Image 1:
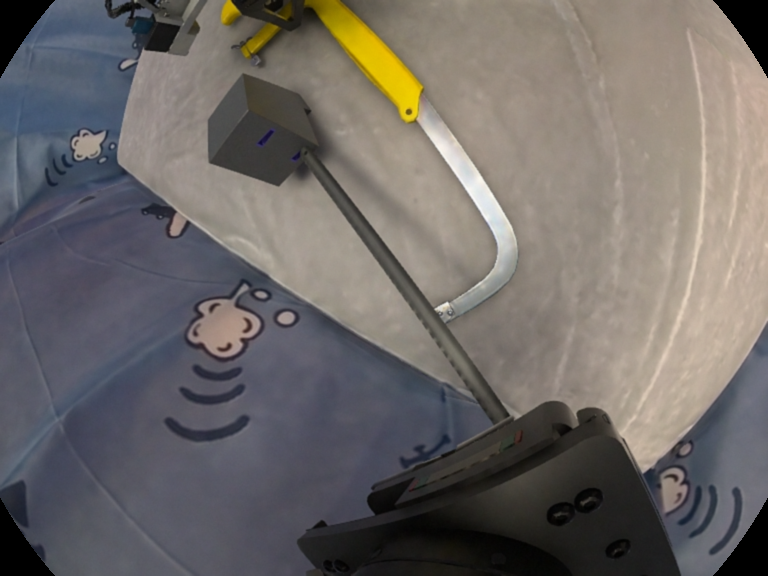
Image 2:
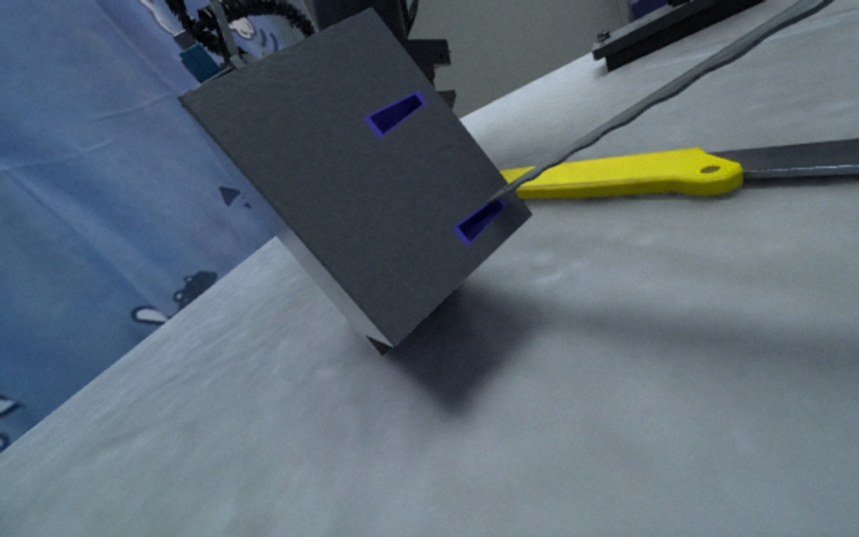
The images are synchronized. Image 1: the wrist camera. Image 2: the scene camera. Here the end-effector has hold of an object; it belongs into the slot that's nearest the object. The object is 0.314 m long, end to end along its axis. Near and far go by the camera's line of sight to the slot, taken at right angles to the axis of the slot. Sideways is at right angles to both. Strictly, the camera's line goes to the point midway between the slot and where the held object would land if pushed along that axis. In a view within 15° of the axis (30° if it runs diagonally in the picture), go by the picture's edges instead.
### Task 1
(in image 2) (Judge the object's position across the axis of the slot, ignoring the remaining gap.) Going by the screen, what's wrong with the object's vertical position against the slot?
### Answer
It's high

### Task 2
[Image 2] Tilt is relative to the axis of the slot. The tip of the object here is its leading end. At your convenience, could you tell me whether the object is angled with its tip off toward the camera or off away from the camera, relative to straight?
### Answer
Toward

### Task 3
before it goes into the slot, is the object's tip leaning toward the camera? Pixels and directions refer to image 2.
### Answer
yes

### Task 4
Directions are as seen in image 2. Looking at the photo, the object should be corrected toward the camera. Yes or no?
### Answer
Yes

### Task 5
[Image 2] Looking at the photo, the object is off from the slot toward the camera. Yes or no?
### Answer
No
